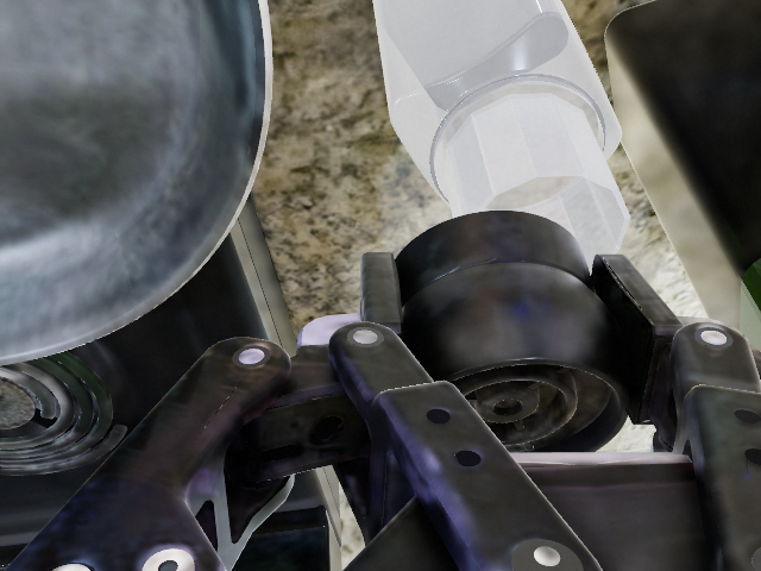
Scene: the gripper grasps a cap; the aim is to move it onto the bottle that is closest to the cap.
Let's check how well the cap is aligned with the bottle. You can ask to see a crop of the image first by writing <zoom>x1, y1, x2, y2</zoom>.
<zoom>291, 70, 761, 540</zoom>
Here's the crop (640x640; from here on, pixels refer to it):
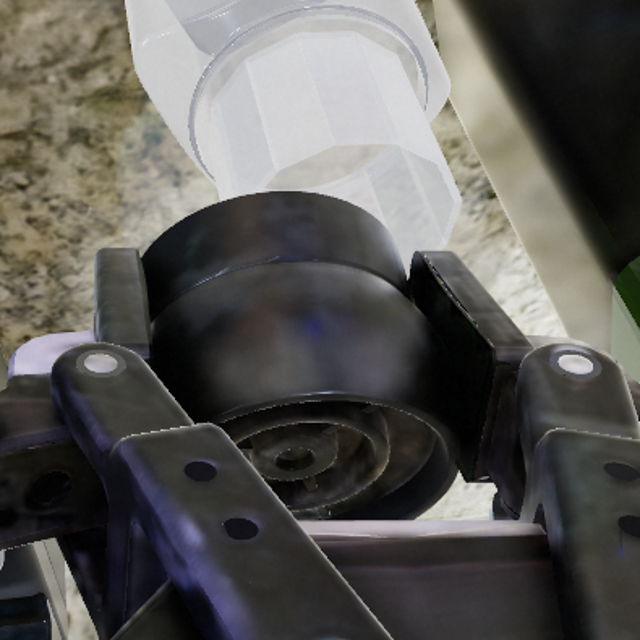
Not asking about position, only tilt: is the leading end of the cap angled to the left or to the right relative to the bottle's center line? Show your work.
Leading end at (263, 288)
30 mm back along its center line: (290, 434)
If it were straight, that would be at (296, 428)
The difference has a component of 7.8 px to the left
At about 6.52 px/mm, that's 7.8 / 6.52 = 1.2 mm
Its rear end leans asin(1.2 / 30) = 2° that way, so its leading end points to the right
Answer: right
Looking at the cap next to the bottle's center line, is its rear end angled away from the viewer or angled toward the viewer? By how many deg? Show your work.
If it were straight, the cap would be seen about 48° from end-on
It's seen about 50° from end-on
Its rear end leans 50 - 48 = 2° away from the viewer, so its leading end points toward the viewer
Answer: away, 2°
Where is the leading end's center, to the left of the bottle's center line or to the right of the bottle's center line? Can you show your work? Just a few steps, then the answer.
Leading end at (263, 288), bottle at (344, 227)
Gap along the axis ≈ 10.2 mm
Pushed straight on, it lands at (254, 247)
Its miss has a component of 92.1 px to the left
Scale that way ≈ 5.65 px/mm
Offset = 92.1 / 5.65 = 16.3 mm
Answer: left
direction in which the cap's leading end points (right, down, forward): [-0.05, -0.76, 0.65]
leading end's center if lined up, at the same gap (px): (357, 267)
